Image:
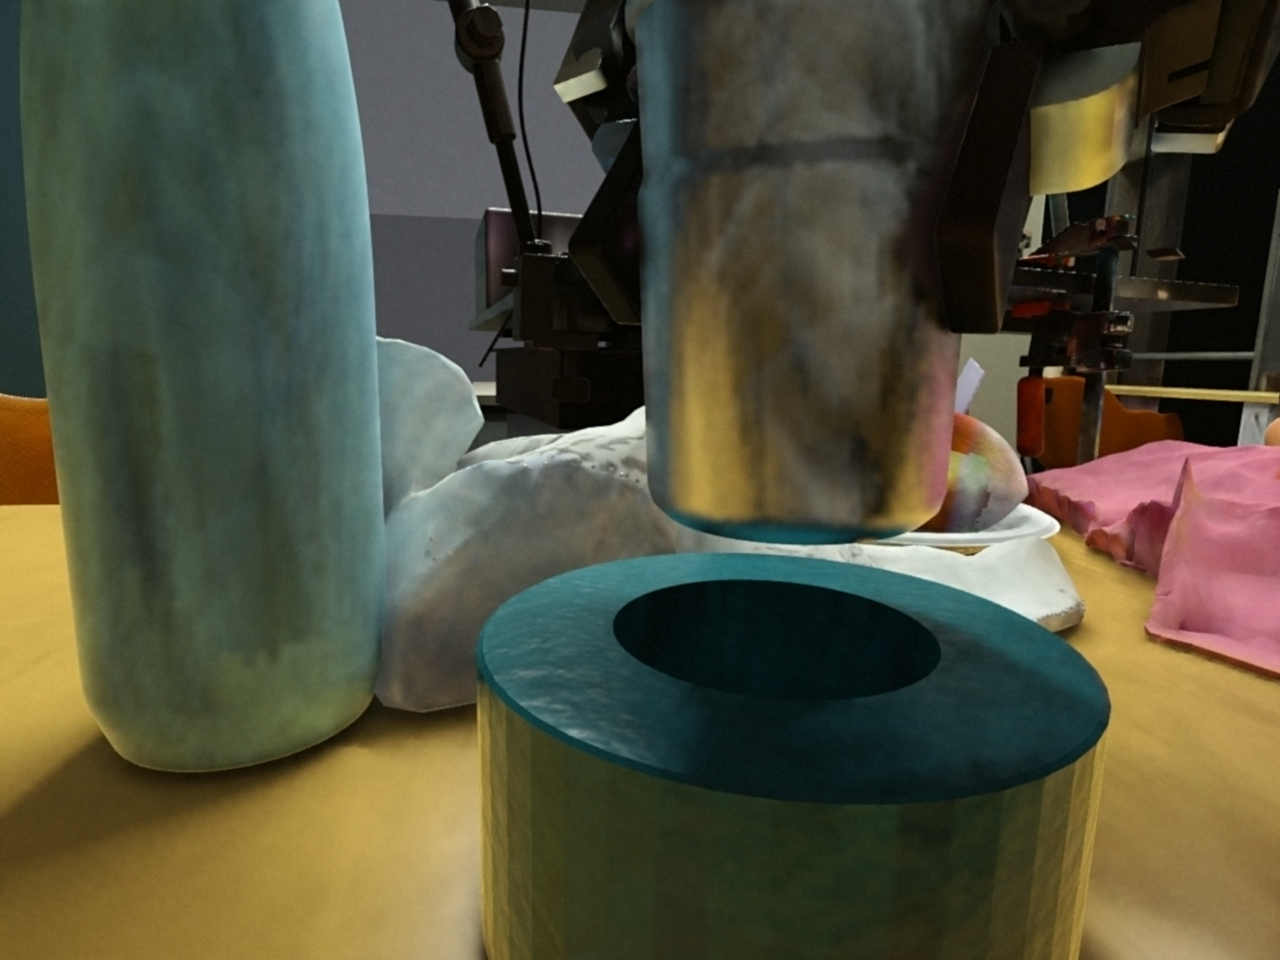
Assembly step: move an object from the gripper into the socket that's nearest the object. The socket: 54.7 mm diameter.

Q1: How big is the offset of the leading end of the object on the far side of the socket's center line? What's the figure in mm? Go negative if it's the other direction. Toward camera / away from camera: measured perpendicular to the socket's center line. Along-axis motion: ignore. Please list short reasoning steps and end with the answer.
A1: Leading end at (790, 509), socket at (770, 626)
Gap along the axis ≈ 18.1 mm
Pushed straight in, it lands at (785, 602)
Its miss has a component of 25.6 px to the far side
Scale that way ≈ 1.86 px/mm
Offset = 25.6 / 1.86 = 13.8 mm
=> +13.8

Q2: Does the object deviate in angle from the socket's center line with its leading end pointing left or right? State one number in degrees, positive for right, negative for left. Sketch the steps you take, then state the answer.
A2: Leading end at (790, 509)
50 mm back along its center line: (798, 228)
If it were straight, that would be at (804, 230)
The difference has a component of 6.9 px left
At about 5.9 px/mm, that's 6.9 / 5.9 = 1.2 mm
Its rear end leans asin(1.2 / 50) = 1° that way, so its leading end points right
=> +1

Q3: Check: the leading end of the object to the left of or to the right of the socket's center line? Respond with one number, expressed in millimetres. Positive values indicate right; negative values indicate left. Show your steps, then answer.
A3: Leading end at (790, 509), socket at (770, 626)
Gap along the axis ≈ 18.1 mm
Pushed straight in, it lands at (785, 602)
Its miss has a component of 13.4 px right
Scale that way ≈ 5.6 px/mm
Offset = 13.4 / 5.6 = 2.4 mm
=> +2.4
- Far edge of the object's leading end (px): (790, 480)
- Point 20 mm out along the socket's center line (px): (776, 513)
